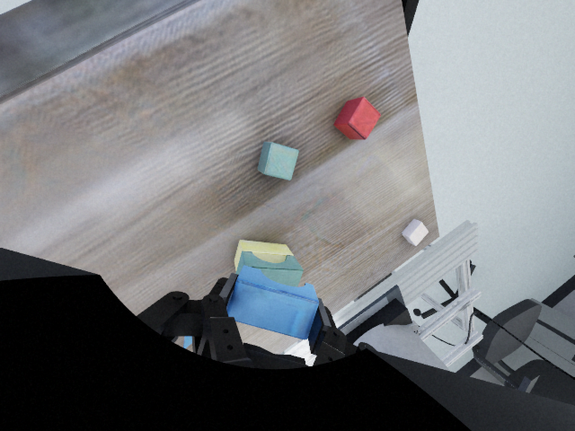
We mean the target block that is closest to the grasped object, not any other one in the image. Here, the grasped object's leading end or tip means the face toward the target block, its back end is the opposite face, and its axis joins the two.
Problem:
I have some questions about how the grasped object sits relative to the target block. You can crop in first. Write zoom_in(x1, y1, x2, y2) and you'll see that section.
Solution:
zoom_in(190, 210, 320, 340)
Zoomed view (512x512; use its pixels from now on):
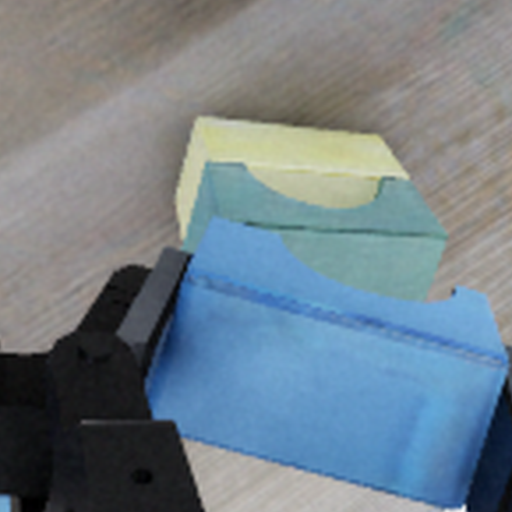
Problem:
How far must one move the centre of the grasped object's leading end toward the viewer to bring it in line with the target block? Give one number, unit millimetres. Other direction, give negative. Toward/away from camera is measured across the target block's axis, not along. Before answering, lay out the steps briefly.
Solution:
Leading end at [330, 320], target block at [326, 280]
Gap along the axis ≈ 26.8 mm
Pushed straight on, it lands at [301, 247]
Its miss has a component of 40.5 px toward the viewer
Scale that way ≈ 3.22 px/mm
Offset = 40.5 / 3.22 = 12.6 mm
Answer: -12.6
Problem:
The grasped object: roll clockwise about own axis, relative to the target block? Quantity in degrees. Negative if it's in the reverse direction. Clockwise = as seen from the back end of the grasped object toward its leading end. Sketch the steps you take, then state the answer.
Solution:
Across its leading end, its midline runs from [191, 281] to [465, 358]
Matched to the target block, that would run from [189, 291] to [467, 349]
So it's rolled about 4° clockwise
Answer: 4
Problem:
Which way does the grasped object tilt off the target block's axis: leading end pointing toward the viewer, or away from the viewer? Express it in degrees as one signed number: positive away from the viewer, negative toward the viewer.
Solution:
20
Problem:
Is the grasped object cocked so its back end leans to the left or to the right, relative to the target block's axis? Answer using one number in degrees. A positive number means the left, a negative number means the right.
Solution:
10
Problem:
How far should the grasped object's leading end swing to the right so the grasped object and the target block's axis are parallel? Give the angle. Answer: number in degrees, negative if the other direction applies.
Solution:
-10
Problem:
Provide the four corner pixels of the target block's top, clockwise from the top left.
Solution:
[220, 220], [450, 235], [417, 331], [192, 329]
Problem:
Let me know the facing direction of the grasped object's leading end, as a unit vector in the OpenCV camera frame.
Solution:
[-0.05, -0.08, 1.00]
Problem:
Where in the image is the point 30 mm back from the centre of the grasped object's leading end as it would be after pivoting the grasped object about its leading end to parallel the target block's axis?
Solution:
[374, 429]
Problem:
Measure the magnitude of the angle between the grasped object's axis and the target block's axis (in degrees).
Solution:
22 deg
